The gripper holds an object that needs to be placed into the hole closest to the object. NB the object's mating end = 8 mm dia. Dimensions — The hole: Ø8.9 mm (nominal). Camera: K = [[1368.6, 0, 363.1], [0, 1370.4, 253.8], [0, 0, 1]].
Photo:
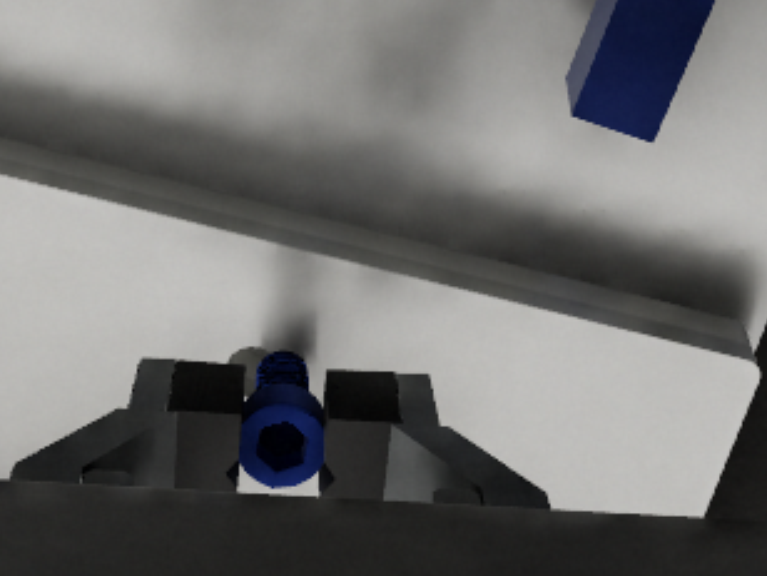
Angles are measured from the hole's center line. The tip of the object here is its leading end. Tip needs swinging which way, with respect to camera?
Toward the camera.

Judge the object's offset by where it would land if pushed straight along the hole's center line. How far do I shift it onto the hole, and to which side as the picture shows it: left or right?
4.2 mm to the left

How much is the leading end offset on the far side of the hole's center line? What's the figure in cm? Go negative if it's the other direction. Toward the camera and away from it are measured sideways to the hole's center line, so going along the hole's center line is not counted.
-0.28

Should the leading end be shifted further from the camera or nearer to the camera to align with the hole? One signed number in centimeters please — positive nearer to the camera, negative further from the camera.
-0.28

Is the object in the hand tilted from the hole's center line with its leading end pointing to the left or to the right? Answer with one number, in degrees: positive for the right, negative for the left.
-5.3

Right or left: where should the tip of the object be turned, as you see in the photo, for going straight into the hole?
right
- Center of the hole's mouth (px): (254, 373)
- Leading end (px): (282, 373)
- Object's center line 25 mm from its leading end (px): (281, 437)
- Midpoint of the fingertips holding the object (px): (282, 405)
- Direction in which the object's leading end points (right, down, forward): [-0.05, -0.26, 0.96]
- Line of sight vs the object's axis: 20.3°
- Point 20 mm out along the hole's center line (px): (231, 440)
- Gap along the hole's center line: 0.25 cm
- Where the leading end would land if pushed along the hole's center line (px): (284, 366)
